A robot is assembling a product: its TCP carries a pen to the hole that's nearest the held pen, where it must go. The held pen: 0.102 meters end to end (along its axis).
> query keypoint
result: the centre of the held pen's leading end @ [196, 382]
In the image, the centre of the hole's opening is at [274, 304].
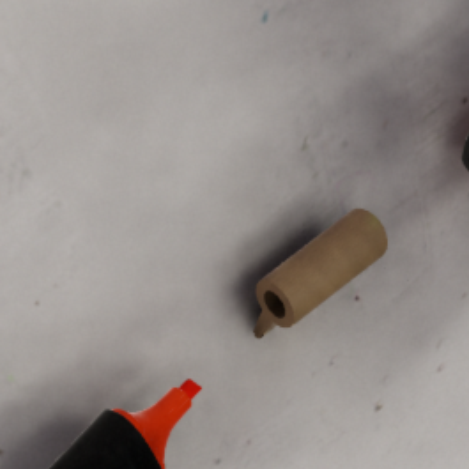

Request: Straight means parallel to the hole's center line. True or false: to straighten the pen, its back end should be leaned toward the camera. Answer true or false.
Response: false
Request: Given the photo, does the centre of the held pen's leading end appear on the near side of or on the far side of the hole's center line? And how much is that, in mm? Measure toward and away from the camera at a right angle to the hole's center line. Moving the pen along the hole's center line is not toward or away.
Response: Near side, 0.2 mm
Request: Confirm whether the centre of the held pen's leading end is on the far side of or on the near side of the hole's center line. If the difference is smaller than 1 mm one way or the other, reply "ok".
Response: ok
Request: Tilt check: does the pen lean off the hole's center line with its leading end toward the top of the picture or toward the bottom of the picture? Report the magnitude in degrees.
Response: Up, 7°
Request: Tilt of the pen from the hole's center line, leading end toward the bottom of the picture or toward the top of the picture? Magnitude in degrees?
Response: Up, 7°
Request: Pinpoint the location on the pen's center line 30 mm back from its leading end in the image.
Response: [128, 452]
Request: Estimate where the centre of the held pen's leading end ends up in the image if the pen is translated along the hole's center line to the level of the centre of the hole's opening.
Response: [282, 315]
